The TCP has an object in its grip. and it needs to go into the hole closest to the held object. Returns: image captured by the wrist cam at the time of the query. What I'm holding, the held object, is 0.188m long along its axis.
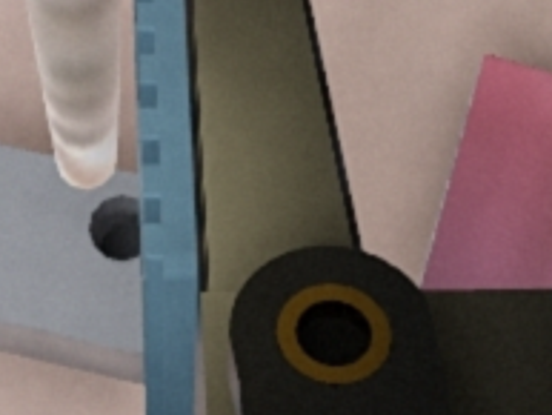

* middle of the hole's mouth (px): (122, 227)
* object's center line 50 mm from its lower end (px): (78, 59)
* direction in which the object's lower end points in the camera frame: [0.04, 0.38, 0.92]
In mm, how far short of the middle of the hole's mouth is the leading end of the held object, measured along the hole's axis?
Unclear from nearly end-on: probably 12 to 47 mm. A side view would help.
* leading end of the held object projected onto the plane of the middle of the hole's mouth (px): (106, 214)
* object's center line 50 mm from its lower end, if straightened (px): (48, 54)
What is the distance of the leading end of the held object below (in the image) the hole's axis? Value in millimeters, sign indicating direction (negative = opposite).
-2.1
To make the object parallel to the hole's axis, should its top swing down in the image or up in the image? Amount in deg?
up, 1 deg
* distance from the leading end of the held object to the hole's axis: 3.2 mm
